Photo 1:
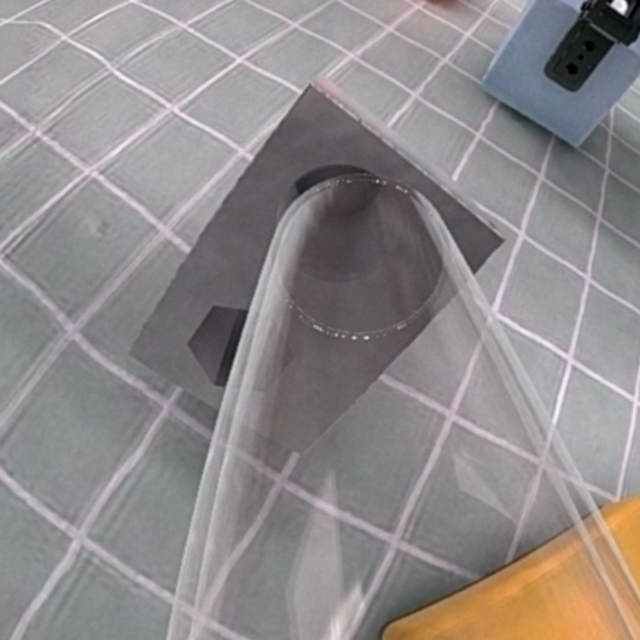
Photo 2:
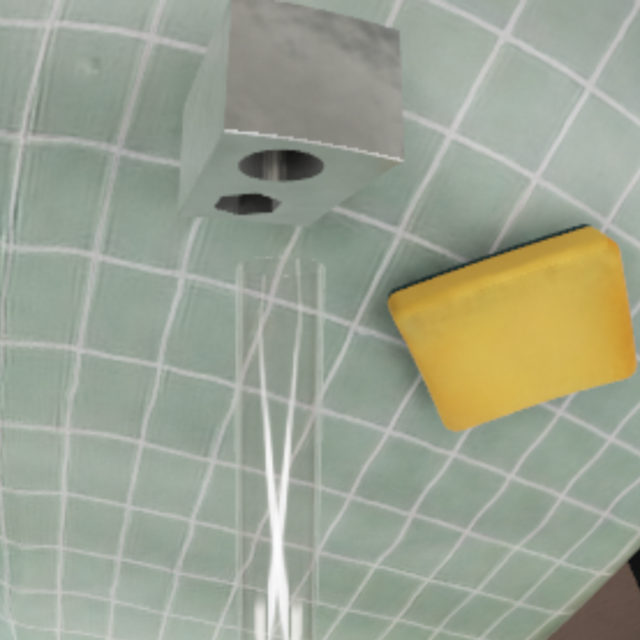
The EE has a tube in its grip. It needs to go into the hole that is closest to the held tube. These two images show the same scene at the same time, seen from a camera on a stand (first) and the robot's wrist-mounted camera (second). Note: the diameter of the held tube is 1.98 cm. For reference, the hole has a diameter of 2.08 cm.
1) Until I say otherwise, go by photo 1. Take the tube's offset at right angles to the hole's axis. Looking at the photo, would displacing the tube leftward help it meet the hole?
Yes

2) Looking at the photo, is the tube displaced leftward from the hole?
No

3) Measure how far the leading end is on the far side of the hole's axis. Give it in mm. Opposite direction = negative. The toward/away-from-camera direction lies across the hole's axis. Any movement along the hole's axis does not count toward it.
-5.5

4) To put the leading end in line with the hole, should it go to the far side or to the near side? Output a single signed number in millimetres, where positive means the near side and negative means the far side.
-5.5

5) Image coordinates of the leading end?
(361, 261)

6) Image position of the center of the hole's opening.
(338, 225)

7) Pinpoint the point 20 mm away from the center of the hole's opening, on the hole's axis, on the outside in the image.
(339, 276)

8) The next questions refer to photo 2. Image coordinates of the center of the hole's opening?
(281, 166)

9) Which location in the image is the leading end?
(280, 265)

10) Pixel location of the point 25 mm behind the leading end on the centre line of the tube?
(279, 371)

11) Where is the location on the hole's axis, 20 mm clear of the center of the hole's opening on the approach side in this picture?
(279, 239)

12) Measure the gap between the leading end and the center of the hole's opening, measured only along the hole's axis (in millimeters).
28.5

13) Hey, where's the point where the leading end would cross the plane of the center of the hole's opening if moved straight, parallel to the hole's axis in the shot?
(282, 156)

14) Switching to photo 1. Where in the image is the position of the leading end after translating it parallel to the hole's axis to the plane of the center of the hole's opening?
(353, 192)

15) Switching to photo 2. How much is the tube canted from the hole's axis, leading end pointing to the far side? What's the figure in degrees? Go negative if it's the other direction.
-1
